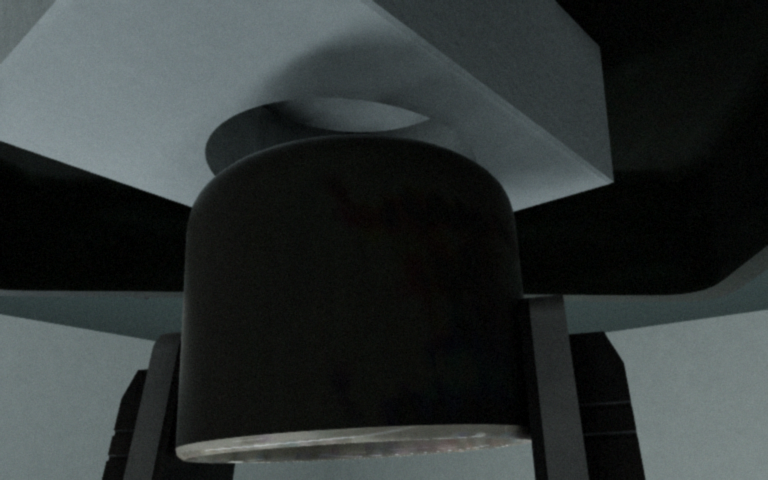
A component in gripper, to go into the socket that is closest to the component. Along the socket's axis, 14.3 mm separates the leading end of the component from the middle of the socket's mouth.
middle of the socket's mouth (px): (343, 172)
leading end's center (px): (352, 199)
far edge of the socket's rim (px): (341, 222)
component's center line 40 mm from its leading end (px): (361, 424)
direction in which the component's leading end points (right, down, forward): [-0.05, -0.94, 0.35]
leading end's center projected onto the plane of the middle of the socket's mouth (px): (355, 130)
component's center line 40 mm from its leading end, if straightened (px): (341, 425)
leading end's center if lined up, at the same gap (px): (339, 233)
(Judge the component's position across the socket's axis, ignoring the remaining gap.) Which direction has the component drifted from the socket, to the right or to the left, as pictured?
It has drifted to the right.
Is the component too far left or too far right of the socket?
right
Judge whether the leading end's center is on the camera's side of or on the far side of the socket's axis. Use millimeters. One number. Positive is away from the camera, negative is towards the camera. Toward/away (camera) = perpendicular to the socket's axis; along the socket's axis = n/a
-18.1
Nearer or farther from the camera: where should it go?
farther
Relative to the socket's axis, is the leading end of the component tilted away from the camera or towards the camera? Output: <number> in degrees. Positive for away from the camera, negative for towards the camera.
0.5
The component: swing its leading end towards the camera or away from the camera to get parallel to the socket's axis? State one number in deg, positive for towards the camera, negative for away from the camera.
0.5
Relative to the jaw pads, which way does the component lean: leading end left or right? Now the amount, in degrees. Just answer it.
left, 1.4 deg
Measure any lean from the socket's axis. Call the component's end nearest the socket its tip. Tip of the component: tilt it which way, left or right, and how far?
4.7° to the right
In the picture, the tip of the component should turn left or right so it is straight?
right
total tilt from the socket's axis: 4.7 deg
